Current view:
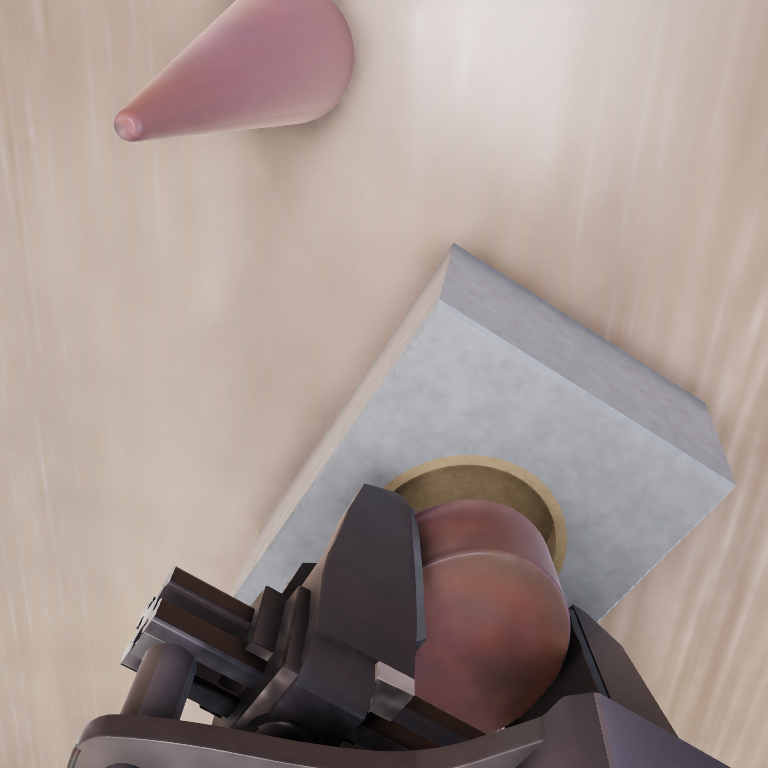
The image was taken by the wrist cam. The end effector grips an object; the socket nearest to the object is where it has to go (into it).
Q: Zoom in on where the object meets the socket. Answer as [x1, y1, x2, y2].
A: [290, 400, 650, 760]
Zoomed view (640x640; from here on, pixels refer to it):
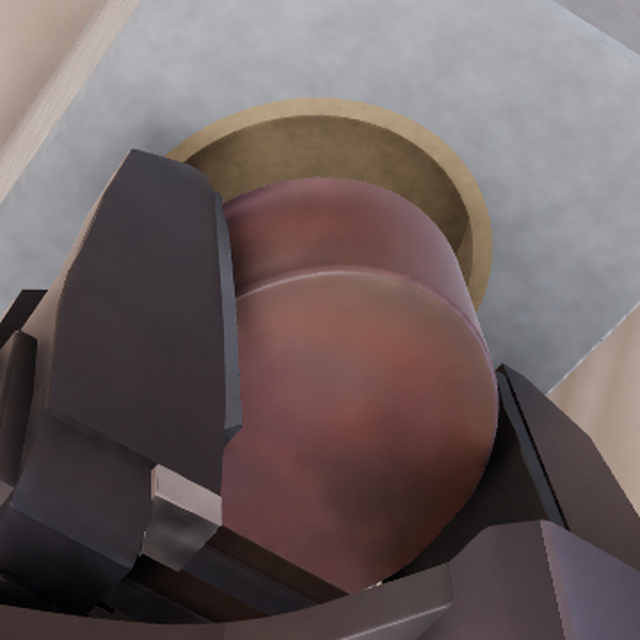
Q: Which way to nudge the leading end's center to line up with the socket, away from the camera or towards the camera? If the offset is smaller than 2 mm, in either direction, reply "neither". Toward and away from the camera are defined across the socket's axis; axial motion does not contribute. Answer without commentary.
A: neither
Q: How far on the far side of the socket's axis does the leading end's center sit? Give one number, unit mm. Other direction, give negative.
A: +0.4
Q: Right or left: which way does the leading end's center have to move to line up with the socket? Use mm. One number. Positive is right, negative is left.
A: -0.1
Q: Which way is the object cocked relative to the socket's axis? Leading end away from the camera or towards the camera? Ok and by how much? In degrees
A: 6° away
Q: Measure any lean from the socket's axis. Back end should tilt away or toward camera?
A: away
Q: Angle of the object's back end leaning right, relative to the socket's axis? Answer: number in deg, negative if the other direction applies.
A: +8
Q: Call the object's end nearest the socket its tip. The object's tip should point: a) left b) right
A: b
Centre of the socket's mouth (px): [295, 271]
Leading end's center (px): [287, 342]
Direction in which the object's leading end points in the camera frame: [-0.01, -0.36, 0.93]
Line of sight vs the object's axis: 34°
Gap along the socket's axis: 11.6 mm
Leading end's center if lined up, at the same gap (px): [286, 339]
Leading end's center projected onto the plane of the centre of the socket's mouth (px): [295, 273]
